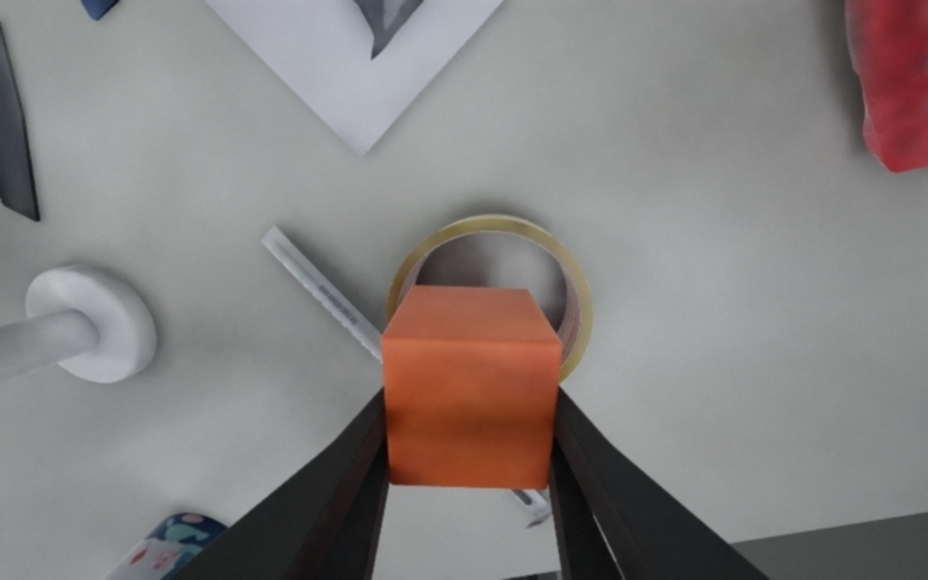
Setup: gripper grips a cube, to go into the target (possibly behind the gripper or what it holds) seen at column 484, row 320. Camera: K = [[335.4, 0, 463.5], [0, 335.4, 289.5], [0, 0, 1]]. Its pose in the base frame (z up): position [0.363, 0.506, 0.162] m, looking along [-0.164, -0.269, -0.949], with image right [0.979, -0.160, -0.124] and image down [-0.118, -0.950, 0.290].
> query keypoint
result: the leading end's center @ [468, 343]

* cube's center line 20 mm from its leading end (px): [467, 367]
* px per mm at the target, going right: 2.4
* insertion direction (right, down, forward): [0.12, -0.29, 0.95]
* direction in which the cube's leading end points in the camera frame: [0.02, -0.29, 0.96]
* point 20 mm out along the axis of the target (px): [481, 340]
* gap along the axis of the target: 3.7 mm
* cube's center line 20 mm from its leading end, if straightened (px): [462, 367]
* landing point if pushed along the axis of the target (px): [469, 339]

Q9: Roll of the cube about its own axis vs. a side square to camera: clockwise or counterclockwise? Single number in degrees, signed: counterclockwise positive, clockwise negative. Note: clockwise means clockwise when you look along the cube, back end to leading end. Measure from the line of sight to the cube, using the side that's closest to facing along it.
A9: 0

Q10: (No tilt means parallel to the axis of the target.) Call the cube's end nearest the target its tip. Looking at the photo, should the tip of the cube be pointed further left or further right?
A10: It should be pointed further right.

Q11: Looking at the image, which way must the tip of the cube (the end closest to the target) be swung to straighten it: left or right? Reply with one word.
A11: right

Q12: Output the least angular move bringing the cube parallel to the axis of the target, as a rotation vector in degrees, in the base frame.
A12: [-1, -6, 0]

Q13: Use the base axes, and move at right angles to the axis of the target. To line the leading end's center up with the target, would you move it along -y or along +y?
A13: +y

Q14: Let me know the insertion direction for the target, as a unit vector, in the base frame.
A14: [0.00, 0.00, -1.00]

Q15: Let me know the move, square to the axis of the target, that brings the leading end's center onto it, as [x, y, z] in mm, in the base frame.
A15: [7.9, 8.0, 0.0]

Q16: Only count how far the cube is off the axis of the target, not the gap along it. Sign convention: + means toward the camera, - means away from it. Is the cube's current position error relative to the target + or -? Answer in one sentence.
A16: The error is -.

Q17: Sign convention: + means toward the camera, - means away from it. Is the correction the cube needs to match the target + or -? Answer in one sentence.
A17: The correction is +.
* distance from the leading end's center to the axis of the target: 11.2 mm
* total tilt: 6°
